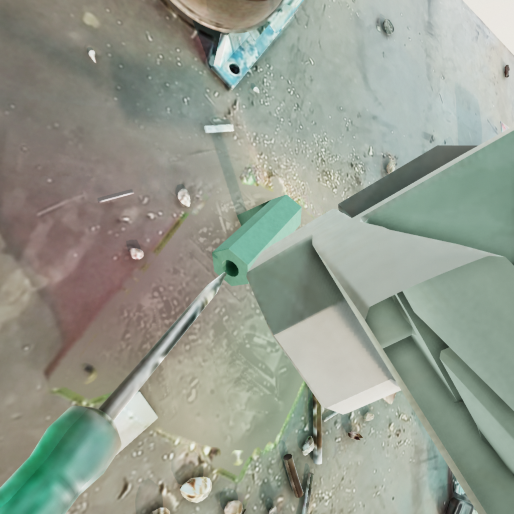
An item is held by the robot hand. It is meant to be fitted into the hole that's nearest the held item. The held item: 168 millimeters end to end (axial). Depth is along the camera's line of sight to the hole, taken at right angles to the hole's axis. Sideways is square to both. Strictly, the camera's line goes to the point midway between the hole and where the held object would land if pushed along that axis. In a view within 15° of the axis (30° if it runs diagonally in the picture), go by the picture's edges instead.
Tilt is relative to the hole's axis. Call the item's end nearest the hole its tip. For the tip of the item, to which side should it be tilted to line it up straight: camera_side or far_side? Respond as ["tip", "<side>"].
["tip", "camera_side"]
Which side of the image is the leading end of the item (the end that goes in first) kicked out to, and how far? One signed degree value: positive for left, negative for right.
3°
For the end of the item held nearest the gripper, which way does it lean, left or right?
right
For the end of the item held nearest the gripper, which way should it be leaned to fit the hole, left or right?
left
